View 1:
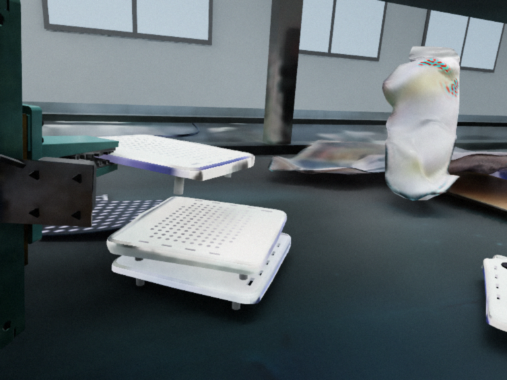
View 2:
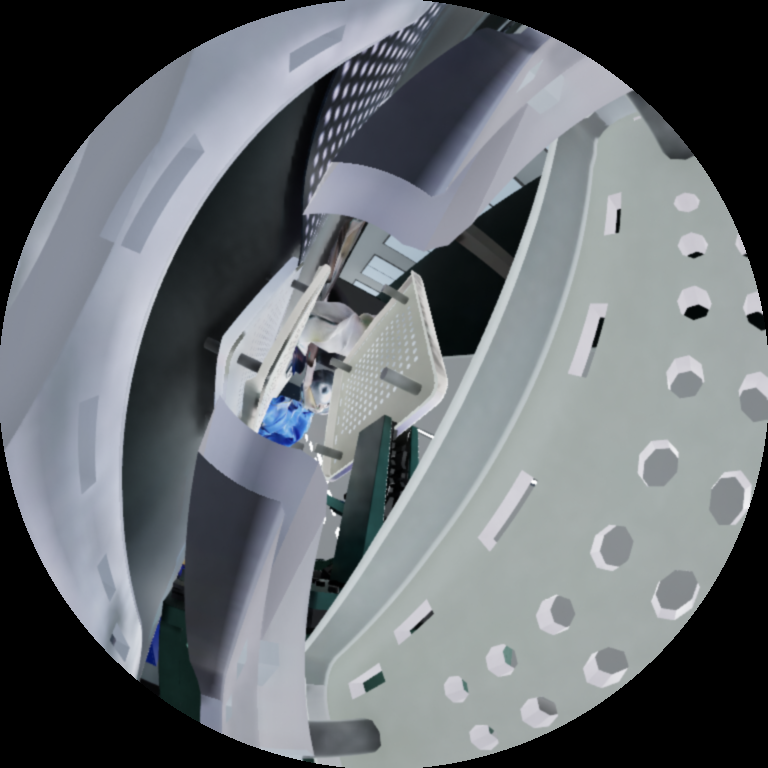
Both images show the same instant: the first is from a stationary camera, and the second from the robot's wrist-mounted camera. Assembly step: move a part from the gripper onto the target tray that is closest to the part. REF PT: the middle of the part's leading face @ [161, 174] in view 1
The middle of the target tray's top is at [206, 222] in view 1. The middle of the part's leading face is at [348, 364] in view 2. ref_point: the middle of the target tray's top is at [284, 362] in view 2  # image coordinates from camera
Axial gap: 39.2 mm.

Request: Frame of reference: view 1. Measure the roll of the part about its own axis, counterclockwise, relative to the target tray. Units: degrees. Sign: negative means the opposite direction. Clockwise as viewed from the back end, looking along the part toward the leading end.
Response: -6
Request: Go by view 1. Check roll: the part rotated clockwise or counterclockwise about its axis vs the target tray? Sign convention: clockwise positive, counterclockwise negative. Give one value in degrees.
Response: 6
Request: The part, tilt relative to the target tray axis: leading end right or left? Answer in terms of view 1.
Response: left
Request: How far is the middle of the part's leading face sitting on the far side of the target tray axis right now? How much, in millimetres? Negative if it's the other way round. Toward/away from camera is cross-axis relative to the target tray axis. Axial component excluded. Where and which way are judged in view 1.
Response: 7.1
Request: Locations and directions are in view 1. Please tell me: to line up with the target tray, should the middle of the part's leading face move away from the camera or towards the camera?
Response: towards
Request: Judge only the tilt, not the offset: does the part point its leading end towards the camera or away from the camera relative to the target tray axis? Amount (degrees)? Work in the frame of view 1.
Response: towards, 2°
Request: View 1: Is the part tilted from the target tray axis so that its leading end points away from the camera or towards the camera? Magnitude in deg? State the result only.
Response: towards, 2°
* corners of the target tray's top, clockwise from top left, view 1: [98, 238], [170, 194], [288, 210], [262, 265]
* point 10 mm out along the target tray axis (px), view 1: [206, 211]
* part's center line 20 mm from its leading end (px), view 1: [163, 149]
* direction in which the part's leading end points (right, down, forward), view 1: [-0.14, 0.97, 0.22]
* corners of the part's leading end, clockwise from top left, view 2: [386, 282], [388, 374], [312, 453], [329, 360]
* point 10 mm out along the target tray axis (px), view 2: [296, 368]
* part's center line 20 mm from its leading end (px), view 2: [375, 377]
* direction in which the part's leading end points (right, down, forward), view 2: [-0.83, -0.38, -0.41]
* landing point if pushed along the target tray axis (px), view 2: [293, 338]
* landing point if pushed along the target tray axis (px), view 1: [161, 219]
